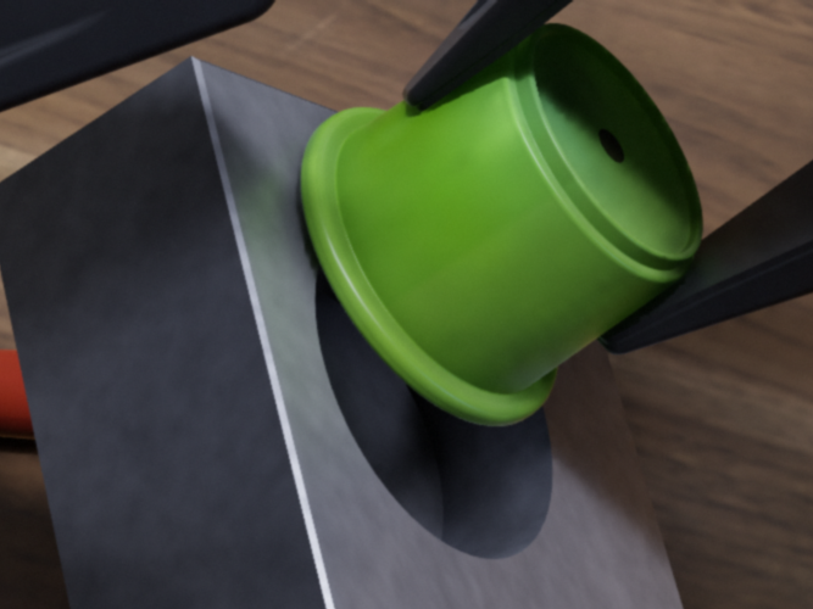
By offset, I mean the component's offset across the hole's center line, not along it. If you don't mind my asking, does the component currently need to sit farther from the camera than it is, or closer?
closer

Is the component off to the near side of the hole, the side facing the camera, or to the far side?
far

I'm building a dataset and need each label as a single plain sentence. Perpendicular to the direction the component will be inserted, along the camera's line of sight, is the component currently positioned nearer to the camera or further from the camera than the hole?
It is positioned further from the camera.

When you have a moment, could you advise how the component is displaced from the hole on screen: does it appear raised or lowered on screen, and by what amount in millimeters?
Raised, 15.2 mm

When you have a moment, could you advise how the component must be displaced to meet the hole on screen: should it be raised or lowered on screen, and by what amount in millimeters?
Lowered, 15.2 mm

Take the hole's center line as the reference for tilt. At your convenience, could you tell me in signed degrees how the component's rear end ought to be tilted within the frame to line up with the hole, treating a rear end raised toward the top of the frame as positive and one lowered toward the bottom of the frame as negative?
-5°

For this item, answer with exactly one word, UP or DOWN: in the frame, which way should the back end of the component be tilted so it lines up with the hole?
DOWN

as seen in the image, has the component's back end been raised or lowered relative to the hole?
it's been raised.
